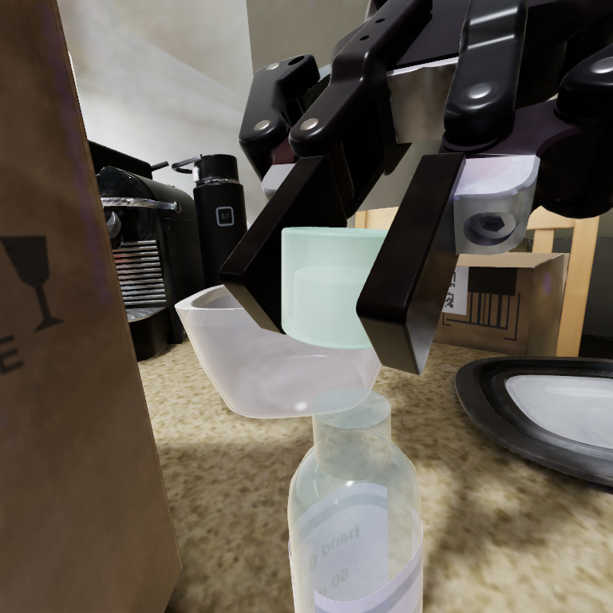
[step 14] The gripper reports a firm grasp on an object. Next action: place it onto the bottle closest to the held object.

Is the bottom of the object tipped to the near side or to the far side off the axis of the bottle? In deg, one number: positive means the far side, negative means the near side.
2

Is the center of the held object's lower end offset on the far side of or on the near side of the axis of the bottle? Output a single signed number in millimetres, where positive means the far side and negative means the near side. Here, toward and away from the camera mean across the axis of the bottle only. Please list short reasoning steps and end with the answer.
Bottom at [338, 328], bottle at [350, 405]
Gap along the axis ≈ 21.3 mm
Pushed straight on, it lands at [343, 418]
Its miss has a component of 12.2 px to the near side
Scale that way ≈ 2.29 px/mm
Offset = 12.2 / 2.29 = 5.3 mm
So: -5.3

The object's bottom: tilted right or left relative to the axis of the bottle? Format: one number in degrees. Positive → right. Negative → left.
-6

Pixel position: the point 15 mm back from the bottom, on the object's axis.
[343, 257]

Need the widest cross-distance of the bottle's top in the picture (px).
79

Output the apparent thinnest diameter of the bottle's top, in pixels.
41

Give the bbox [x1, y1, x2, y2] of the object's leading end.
[281, 312, 398, 351]

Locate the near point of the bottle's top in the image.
[352, 429]

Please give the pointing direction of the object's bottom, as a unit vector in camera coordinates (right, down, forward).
[-0.03, 0.96, 0.27]

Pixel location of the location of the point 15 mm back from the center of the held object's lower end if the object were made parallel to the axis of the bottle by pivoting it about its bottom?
[335, 257]

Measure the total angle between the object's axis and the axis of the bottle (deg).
6
